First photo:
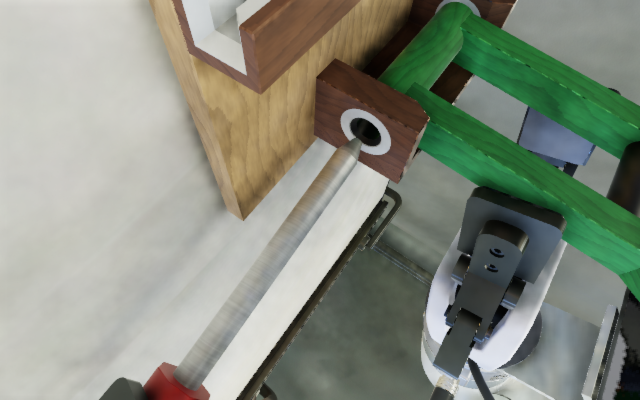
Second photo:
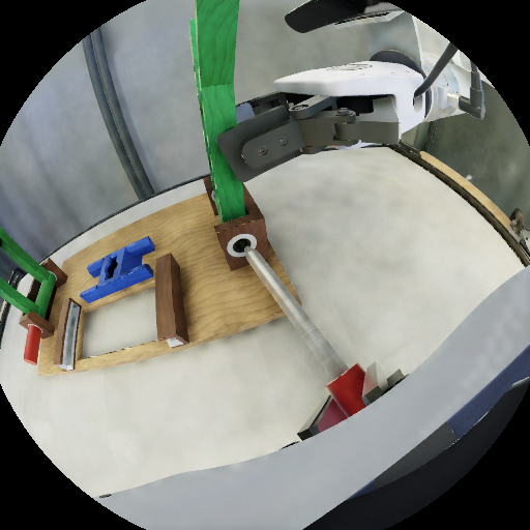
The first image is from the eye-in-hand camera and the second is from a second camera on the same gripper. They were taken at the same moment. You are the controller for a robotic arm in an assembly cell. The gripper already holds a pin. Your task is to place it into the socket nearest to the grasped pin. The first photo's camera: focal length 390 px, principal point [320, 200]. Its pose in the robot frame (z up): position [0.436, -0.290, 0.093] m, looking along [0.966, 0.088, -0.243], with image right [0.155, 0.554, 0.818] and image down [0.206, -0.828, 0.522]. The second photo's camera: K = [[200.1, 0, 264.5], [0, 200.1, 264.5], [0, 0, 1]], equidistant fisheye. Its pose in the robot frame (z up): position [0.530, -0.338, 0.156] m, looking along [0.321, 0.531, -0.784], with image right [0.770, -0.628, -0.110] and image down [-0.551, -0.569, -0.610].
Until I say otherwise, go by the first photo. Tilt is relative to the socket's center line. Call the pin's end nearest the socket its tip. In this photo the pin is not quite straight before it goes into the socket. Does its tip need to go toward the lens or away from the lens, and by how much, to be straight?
Away from the lens, 9°
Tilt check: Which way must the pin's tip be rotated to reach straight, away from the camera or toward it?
The tip must be rotated 9° away from the camera.
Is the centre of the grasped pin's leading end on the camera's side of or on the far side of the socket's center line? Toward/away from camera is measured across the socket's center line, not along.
far side
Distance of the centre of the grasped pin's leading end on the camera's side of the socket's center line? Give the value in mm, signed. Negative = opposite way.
-2.7
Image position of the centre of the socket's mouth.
[365, 132]
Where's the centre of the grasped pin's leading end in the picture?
[358, 140]
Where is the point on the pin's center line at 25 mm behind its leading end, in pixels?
[319, 194]
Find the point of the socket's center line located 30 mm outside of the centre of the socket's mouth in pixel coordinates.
[316, 190]
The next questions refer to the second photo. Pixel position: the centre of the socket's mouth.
[241, 245]
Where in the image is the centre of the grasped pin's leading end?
[246, 248]
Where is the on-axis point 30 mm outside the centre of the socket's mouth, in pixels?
[255, 279]
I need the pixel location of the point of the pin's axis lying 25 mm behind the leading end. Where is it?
[265, 272]
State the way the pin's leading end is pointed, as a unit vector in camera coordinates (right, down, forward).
[-0.50, -0.64, 0.58]
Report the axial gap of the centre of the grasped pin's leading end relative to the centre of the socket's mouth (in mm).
2.9 mm
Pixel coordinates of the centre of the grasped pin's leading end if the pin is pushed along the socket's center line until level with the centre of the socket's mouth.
[245, 245]
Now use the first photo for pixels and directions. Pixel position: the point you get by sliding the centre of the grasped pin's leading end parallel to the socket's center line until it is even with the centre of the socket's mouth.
[362, 135]
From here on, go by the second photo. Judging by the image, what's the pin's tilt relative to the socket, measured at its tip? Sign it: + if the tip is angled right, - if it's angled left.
-10°
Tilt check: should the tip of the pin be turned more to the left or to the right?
right
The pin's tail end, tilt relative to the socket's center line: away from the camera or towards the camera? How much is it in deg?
0 deg
